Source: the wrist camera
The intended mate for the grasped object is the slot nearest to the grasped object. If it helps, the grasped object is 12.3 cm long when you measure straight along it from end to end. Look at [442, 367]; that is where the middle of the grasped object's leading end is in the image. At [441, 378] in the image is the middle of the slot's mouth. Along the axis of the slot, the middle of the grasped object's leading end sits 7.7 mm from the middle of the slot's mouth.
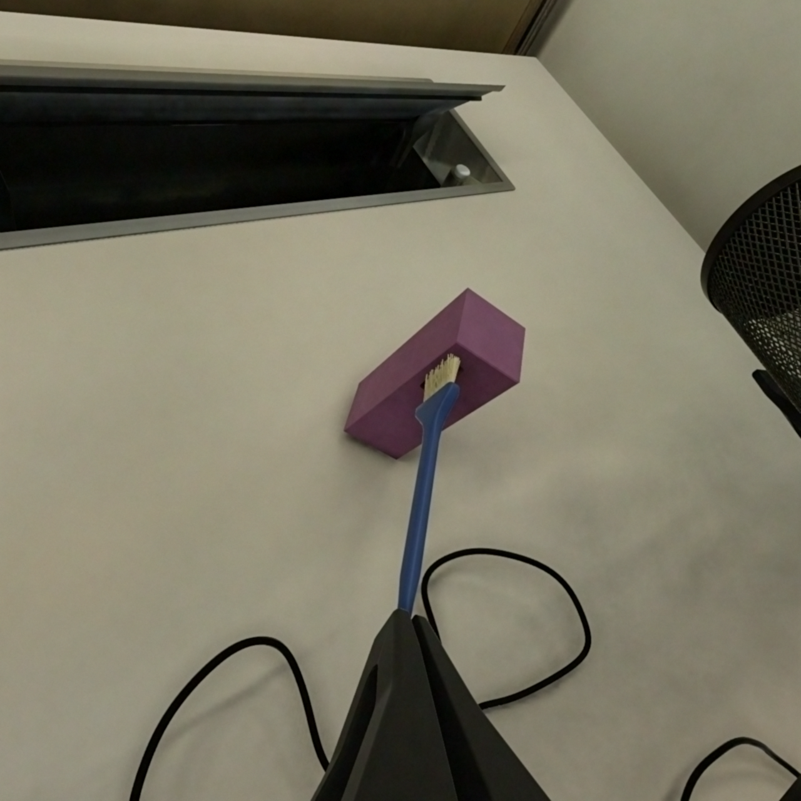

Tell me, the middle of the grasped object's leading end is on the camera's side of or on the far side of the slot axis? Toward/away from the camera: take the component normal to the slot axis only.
Camera's side
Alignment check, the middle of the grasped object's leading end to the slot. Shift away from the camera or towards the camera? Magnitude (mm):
Away, 15.5 mm
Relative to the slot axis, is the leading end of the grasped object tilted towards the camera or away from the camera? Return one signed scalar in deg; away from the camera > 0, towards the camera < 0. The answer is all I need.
7
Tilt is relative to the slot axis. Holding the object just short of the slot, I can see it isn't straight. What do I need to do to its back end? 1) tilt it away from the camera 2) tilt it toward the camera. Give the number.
1
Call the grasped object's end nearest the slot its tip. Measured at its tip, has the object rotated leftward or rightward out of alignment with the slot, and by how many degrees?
Leftward, 2°
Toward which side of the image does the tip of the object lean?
Left
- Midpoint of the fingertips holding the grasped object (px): [400, 626]
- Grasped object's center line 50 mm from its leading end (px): [426, 469]
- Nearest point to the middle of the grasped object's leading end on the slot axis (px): [438, 392]
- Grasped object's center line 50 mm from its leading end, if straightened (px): [418, 477]
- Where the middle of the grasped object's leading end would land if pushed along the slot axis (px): [445, 353]
